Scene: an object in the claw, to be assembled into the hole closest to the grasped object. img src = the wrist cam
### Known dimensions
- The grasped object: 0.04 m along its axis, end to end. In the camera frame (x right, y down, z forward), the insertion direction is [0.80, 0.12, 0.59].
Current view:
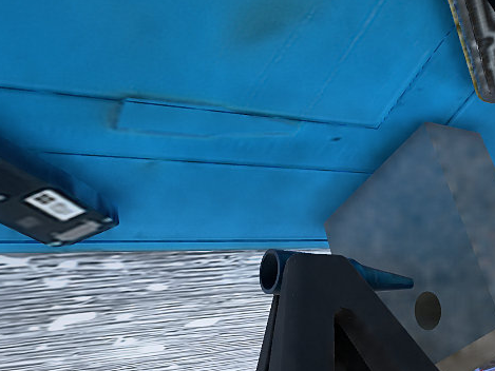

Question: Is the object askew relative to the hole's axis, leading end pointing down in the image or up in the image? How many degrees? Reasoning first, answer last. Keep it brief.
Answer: Leading end at (411, 283)
30 mm back along its center line: (308, 274)
If it were straight, that would be at (310, 283)
The difference has a component of 9.5 px up in the image
At about 4.52 px/mm, that's 9.5 / 4.52 = 2.1 mm
Its back end leans asin(2.1 / 30) = 4° that way, so its leading end points down in the image
Answer: Down, 4°

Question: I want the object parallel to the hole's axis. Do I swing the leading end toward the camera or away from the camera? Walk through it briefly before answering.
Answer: Leading end at (411, 283)
30 mm back along its center line: (308, 274)
If it were straight, that would be at (310, 283)
The difference has a component of 2.0 px away from the camera
At about 2.37 px/mm, that's 2.0 / 2.37 = 0.8 mm
Its back end leans asin(0.8 / 30) = 2° that way, so its leading end points toward the camera
Answer: Away

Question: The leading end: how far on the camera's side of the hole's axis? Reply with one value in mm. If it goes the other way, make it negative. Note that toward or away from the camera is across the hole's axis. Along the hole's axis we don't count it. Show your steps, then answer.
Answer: Leading end at (411, 283), hole at (427, 310)
Gap along the axis ≈ 1.3 mm
Pushed straight in, it lands at (415, 283)
Its miss has a component of 11.1 px away from the camera
Scale that way ≈ 2.69 px/mm
Offset = 11.1 / 2.69 = 4.1 mm
Answer: -4.1

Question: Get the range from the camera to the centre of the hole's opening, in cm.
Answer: 15.6 cm

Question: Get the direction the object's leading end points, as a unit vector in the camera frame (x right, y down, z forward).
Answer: [0.81, 0.18, 0.55]

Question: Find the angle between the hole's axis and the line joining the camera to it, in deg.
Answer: 47°
